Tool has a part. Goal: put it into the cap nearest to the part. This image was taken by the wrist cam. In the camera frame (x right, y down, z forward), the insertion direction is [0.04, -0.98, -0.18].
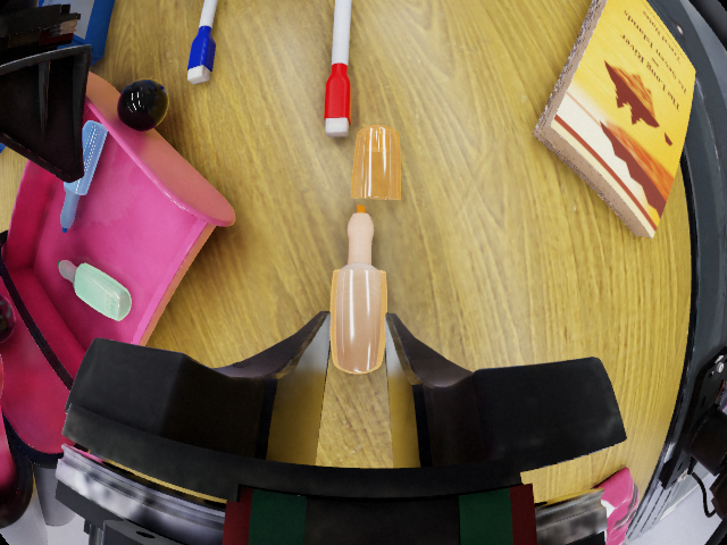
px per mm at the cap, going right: 2.0
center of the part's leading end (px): (361, 204)
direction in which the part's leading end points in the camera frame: [0.02, -0.99, 0.11]

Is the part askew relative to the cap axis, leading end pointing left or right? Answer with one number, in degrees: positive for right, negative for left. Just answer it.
-1.0
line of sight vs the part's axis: 71.1°
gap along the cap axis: 3.4 mm
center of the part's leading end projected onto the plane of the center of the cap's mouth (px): (361, 197)
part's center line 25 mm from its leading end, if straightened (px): (359, 254)

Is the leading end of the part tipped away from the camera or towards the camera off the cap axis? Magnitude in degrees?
16.9° away

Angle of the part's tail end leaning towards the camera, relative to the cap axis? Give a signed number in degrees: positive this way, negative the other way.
+16.9
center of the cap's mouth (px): (375, 198)
